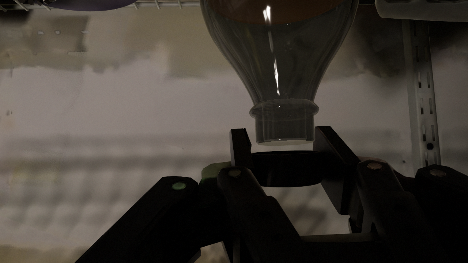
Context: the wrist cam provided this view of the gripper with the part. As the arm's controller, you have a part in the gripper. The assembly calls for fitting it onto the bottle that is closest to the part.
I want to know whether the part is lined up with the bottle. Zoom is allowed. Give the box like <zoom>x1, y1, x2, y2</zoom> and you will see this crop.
<zoom>240, 100, 350, 210</zoom>
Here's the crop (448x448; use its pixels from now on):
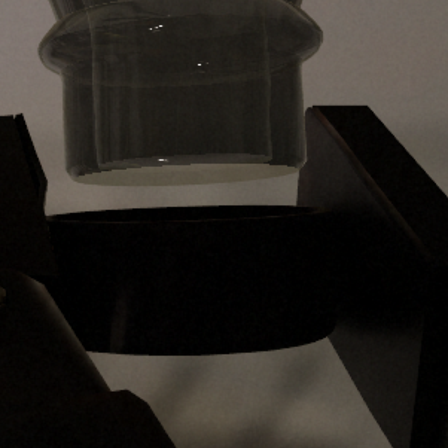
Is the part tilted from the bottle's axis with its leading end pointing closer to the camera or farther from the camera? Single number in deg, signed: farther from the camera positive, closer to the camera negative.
-7
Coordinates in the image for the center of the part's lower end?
x=184, y=213
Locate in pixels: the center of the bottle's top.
x=183, y=177
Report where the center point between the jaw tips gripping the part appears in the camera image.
x=162, y=191
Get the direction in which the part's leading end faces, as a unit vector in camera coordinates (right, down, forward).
[-0.04, -1.00, 0.01]
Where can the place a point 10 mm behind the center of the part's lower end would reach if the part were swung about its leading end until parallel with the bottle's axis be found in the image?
x=187, y=310
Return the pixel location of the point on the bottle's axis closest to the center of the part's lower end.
x=184, y=212
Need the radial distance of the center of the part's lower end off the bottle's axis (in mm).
0.7
